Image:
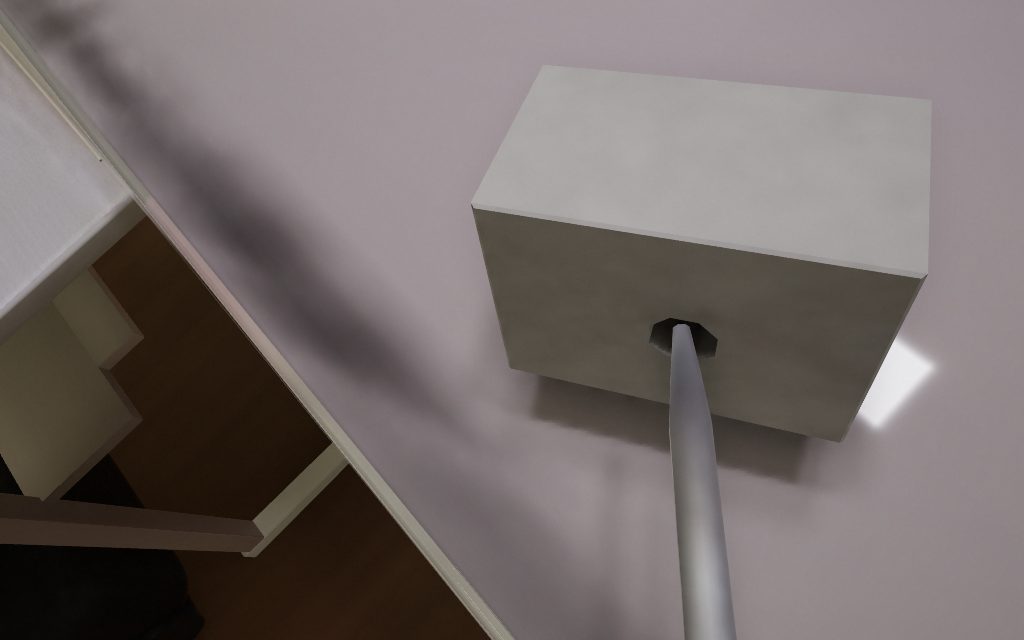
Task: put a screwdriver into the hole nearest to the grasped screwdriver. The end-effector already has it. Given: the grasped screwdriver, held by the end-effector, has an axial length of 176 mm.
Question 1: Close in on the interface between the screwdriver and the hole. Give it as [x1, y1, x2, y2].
[520, 170, 850, 500]
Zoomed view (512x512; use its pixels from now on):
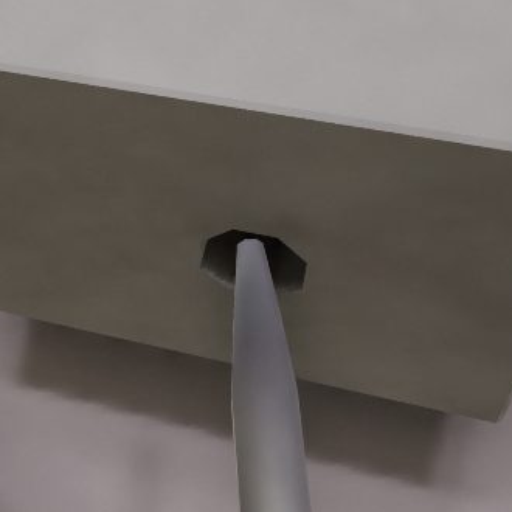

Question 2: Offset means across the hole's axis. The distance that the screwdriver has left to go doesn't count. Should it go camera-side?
No.

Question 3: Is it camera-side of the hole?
Yes.

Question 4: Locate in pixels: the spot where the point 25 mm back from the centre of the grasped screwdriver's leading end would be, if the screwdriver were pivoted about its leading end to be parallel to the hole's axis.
[194, 455]

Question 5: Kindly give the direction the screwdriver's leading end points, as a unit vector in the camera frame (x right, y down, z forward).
[0.06, -0.81, 0.59]

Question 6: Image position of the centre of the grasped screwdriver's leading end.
[249, 243]

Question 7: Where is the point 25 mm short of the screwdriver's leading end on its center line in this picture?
[270, 467]

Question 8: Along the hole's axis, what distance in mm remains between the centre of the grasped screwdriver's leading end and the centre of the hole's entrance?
4.0 mm

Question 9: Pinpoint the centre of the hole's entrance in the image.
[251, 265]

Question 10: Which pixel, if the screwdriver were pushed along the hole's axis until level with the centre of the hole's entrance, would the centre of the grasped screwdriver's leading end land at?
[257, 214]

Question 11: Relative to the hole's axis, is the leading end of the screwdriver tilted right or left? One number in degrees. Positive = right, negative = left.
-16
